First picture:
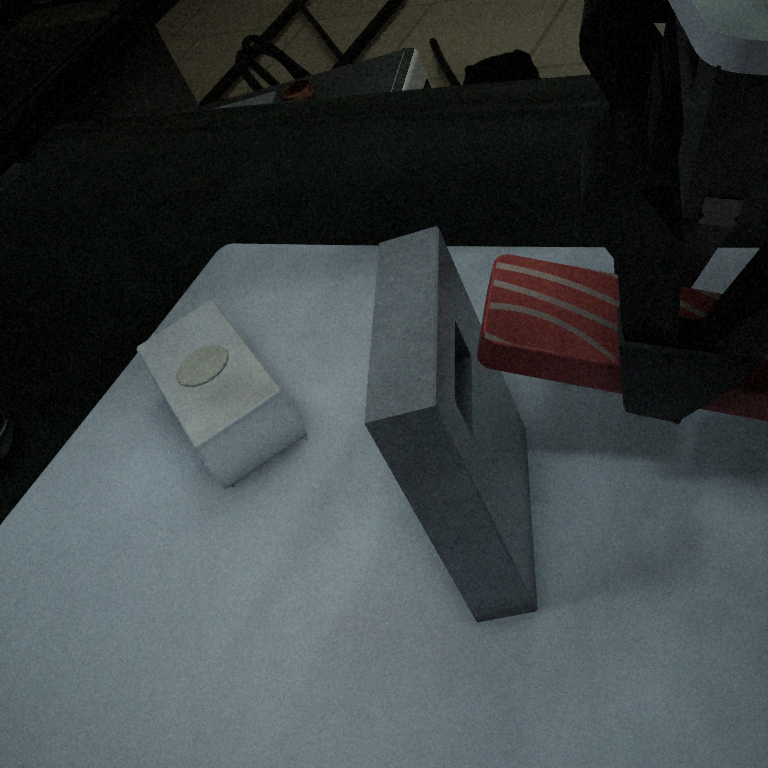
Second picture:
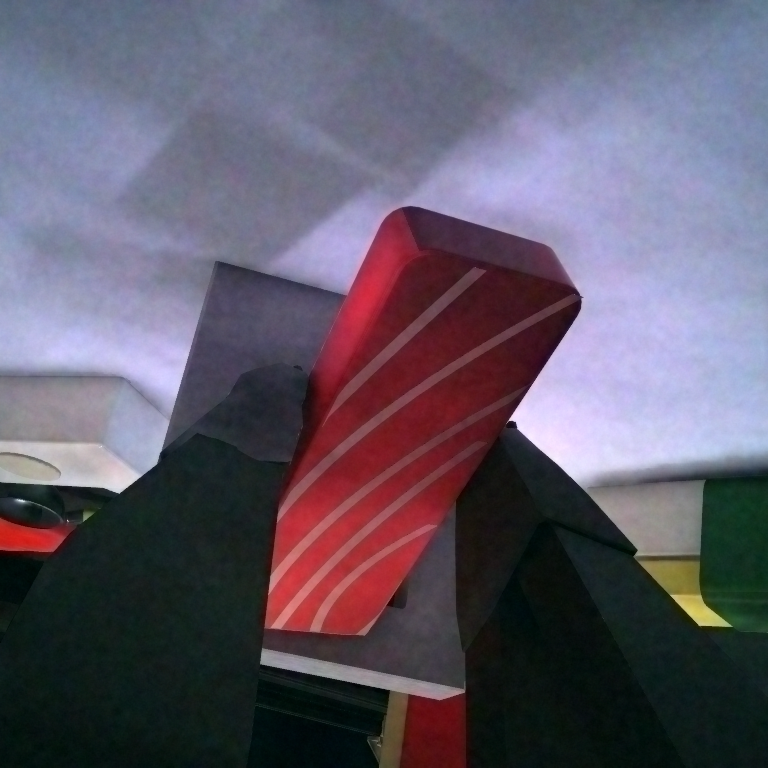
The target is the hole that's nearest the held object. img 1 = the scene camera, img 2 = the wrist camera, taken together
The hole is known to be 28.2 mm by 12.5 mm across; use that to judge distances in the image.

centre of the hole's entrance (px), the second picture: [338, 560]
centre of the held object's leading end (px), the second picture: [291, 605]
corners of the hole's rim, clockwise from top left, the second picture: [271, 512], [414, 544], [405, 609], [257, 577]
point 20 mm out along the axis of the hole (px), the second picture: [362, 533]
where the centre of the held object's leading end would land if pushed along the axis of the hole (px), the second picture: [283, 615]
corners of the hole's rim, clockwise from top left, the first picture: [454, 319], [471, 356], [472, 438], [454, 400]
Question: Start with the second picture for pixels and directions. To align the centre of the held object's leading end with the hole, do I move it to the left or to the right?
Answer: right
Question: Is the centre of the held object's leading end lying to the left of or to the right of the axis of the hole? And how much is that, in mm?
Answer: left, 9.8 mm
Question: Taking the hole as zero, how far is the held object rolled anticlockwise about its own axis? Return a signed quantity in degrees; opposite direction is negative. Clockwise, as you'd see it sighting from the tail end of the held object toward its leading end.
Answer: 11.7
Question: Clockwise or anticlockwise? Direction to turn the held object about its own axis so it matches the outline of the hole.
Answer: clockwise
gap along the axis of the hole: 9.3 mm
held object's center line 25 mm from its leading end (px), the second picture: [346, 509]
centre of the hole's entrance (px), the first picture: [463, 377]
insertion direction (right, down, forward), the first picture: [-0.93, 0.24, 0.28]
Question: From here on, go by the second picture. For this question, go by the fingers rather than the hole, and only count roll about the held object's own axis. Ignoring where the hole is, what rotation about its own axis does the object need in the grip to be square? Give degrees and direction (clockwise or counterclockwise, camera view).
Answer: 11.4° clockwise
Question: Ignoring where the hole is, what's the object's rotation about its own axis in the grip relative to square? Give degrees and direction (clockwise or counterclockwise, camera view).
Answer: 11.4° counterclockwise
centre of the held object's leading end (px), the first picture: [485, 308]
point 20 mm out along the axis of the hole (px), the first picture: [546, 356]
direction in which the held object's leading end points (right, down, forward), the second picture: [-0.40, 0.73, 0.55]
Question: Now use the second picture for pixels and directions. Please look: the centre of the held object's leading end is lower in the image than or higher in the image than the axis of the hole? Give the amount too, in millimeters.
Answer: lower, 10.5 mm
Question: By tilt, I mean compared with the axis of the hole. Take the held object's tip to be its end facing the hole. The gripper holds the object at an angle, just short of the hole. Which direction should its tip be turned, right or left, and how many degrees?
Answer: Right, 10.7 degrees
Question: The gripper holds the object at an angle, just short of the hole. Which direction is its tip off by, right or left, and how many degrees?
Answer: Left, 10.7 degrees
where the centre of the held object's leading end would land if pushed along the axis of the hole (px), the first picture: [446, 318]
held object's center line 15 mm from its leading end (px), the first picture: [549, 320]
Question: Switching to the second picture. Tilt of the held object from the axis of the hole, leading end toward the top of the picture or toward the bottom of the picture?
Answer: down
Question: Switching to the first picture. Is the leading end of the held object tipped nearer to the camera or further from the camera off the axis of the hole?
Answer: nearer
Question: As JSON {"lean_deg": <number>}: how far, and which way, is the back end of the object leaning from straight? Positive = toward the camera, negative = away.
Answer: {"lean_deg": -13.5}
